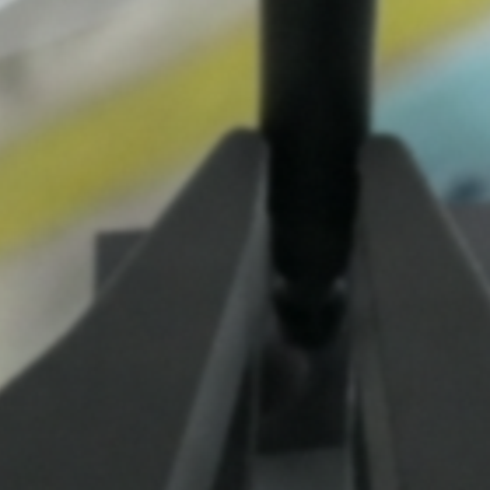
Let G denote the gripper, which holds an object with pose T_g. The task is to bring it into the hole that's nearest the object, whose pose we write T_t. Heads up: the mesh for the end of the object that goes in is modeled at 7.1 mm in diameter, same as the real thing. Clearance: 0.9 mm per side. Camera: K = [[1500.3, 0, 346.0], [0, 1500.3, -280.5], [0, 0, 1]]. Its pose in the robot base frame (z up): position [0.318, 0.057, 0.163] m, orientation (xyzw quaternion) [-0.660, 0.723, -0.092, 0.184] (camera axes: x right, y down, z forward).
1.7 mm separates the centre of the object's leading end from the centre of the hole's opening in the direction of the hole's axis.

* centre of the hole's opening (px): x=247, y=366
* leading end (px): x=308, y=331
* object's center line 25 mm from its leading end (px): x=316, y=70
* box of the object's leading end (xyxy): [271, 302, 345, 361]
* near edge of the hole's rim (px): x=246, y=416
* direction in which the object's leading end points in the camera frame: [-0.03, 0.91, 0.42]
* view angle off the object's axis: 43°
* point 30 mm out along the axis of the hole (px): x=244, y=47
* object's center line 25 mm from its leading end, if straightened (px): x=312, y=69
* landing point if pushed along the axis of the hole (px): x=308, y=347

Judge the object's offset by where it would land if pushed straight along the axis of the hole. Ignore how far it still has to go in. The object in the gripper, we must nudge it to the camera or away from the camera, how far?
To the camera, 1.8 mm.

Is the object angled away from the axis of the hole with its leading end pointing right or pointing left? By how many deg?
left, 1°

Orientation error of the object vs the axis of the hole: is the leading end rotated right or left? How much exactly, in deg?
left, 1°

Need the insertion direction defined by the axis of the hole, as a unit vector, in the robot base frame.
[-0.67, 0.17, -0.72]

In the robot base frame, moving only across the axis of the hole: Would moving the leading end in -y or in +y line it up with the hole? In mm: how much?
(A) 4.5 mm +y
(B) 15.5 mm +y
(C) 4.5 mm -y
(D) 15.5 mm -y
A

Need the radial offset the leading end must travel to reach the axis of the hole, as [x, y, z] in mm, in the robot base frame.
[-1.1, 4.5, 2.0]
